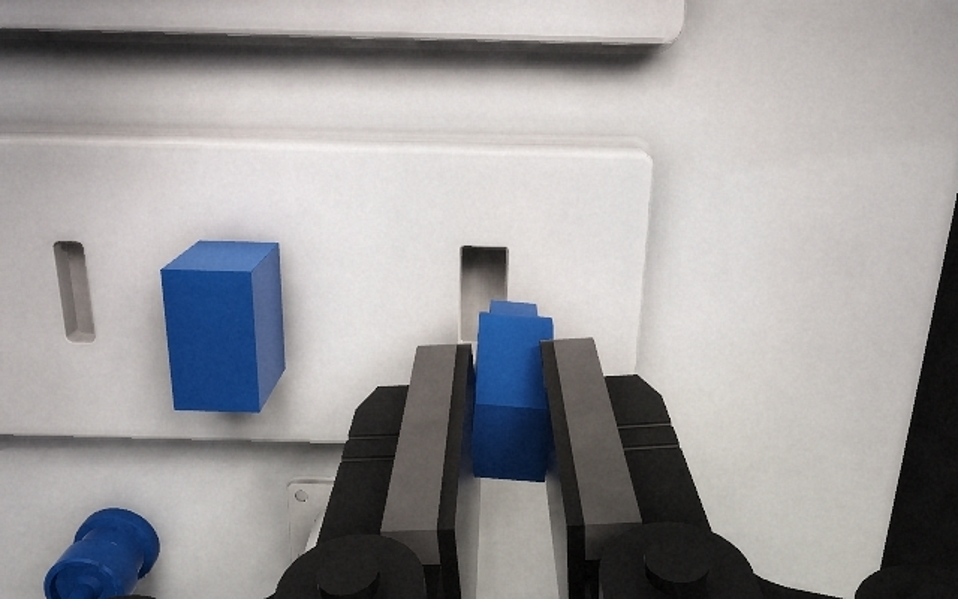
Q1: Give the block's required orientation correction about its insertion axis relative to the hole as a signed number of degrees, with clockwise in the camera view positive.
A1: -4°
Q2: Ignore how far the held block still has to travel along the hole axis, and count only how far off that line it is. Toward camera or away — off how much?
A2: 5 mm away from the camera.
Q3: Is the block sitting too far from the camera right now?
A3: Yes
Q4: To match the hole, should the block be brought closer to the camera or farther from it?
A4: Closer
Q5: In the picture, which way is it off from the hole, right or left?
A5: right
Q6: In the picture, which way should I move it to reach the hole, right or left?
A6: left
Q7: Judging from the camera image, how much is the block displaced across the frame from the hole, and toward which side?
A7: 4 mm toward the right
